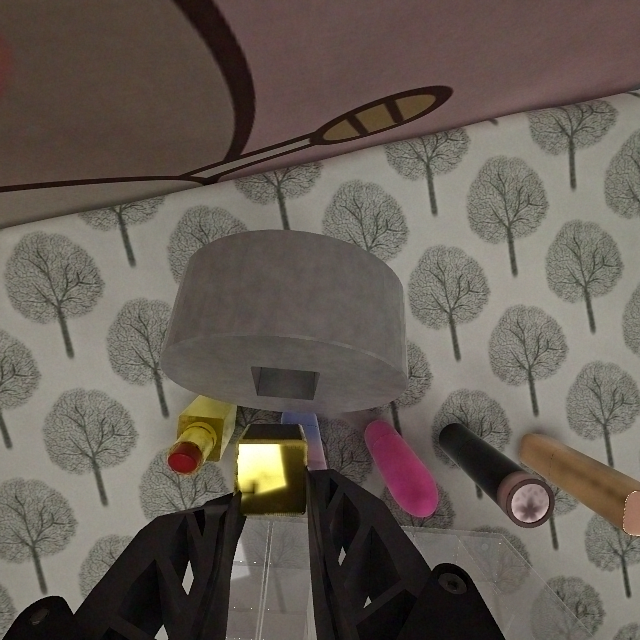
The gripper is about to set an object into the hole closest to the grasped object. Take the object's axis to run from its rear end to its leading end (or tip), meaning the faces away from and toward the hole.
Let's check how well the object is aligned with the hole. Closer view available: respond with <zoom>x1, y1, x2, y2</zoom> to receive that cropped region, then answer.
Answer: <zoom>170, 310, 390, 530</zoom>
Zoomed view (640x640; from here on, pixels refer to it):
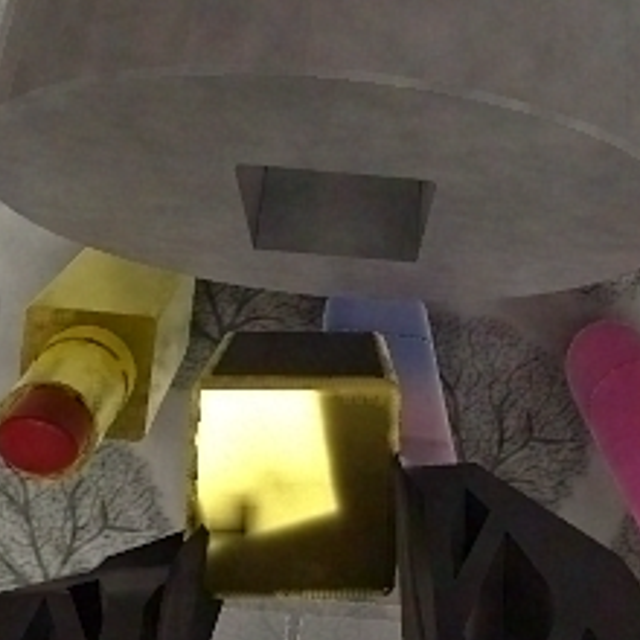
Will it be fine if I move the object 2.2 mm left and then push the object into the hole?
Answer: No. That move goes the wrong way. Swing the object's rear end 4 deg left and 19 deg to the near side, pivoting on its leading end. Shift the object 2.2 mm right. Then slide it straight in.
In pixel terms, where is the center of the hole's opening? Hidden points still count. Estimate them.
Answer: (335, 218)
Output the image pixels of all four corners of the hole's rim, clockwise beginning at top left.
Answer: (232, 163), (437, 180), (416, 262), (253, 249)
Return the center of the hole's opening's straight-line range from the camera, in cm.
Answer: 13.7 cm
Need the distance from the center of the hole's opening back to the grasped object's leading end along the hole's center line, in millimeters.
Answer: 16.3
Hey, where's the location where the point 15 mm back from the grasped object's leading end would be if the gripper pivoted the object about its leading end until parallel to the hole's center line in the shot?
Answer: (285, 490)
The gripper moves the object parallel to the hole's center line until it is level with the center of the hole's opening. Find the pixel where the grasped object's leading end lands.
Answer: (317, 216)
